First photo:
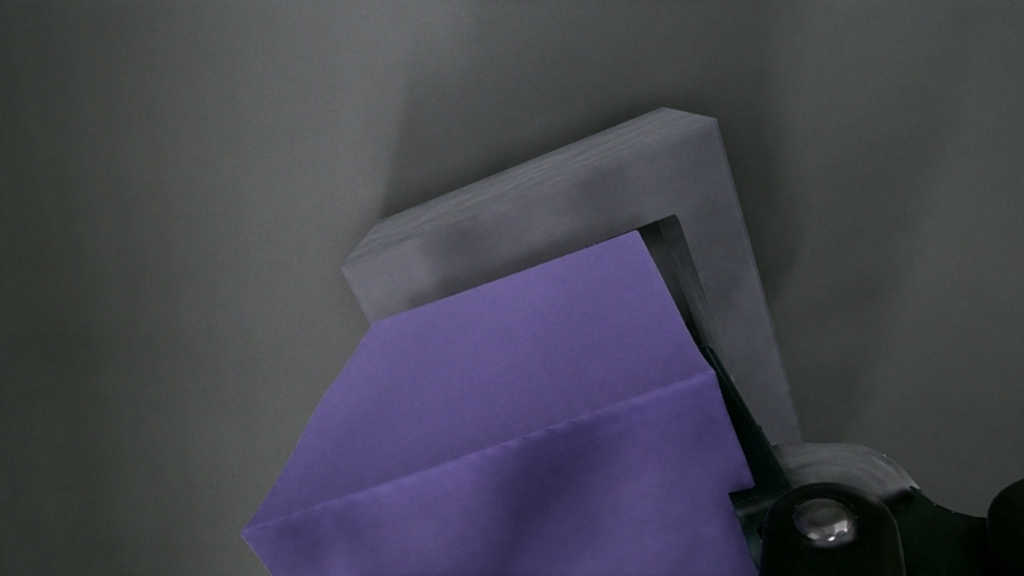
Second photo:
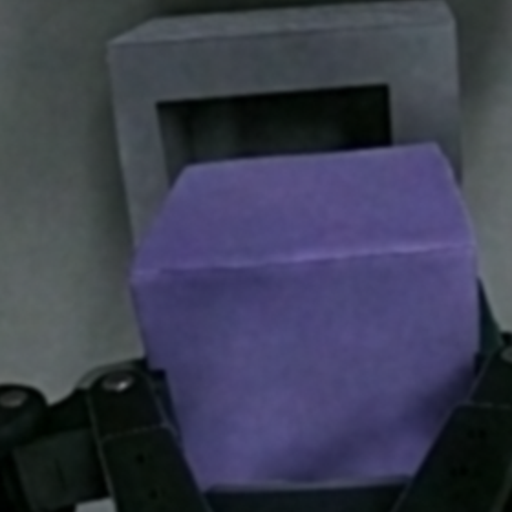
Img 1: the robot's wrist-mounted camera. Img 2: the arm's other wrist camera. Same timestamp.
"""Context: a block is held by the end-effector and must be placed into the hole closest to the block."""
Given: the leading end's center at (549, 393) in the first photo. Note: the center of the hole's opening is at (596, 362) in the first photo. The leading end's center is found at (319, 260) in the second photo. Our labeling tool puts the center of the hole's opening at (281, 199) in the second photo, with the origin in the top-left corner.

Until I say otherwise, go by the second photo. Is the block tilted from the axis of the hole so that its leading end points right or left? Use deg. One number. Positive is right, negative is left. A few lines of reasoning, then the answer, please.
Leading end at (319, 260)
50 mm back along its center line: (319, 370)
If it were straight, that would be at (298, 366)
The difference has a component of 21.4 px right
At about 5.07 px/mm, that's 21.4 / 5.07 = 4.2 mm
Its tail end leans asin(4.2 / 50) = 5° that way, so its leading end points left
Answer: -5

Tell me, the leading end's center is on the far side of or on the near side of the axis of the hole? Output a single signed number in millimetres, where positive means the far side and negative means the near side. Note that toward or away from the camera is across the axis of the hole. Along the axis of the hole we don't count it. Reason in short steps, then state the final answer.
The second photo: leading end at (319, 260), hole at (281, 199)
The first photo: leading end at (549, 393), hole at (596, 362)
Let g be the gap along the axis, d the offset away from the second photo's camera, and s the offset to the right in the second photo
s ≈ 13.7 mm
In the second photo it looks 11.4 mm out along the axis: 0.38 g + 0.92 d - 0.07 s = 11.4
In the first photo it looks 3.4 mm out along the axis: 0.46 g - 0.85 d - 0.25 s = 3.4
Solving: g = 22.5 mm, d = 4.1 mm
Answer: +4.1

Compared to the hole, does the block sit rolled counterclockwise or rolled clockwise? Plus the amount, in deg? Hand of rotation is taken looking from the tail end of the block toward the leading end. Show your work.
Across its leading end, its midline runs from (200, 267) to (439, 249)
Matched to the hole, that would run from (200, 267) to (439, 249)
So it's rolled about 0°
Answer: 0 deg

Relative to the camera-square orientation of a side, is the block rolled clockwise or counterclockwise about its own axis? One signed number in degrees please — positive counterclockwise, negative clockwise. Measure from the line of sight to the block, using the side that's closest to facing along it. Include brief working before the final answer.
Across its leading end, its midline runs from (200, 267) to (439, 249)
Square to the camera, that would run from (199, 258) to (439, 258)
So it's rolled about 5° counterclockwise
Answer: +5
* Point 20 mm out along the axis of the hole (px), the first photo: (609, 401)
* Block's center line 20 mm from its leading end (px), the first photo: (549, 445)
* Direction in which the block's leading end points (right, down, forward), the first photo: [0.07, -0.34, 0.94]
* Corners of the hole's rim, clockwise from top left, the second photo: (155, 97), (388, 83), (401, 291), (184, 297)
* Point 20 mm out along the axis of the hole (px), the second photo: (271, 227)
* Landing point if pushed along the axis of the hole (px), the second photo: (326, 225)
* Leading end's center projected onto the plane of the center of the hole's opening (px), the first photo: (543, 350)

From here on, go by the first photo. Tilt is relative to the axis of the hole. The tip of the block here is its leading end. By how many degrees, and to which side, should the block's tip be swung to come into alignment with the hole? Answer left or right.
5 degrees, left

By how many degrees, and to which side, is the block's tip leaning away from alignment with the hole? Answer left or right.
5 degrees, right
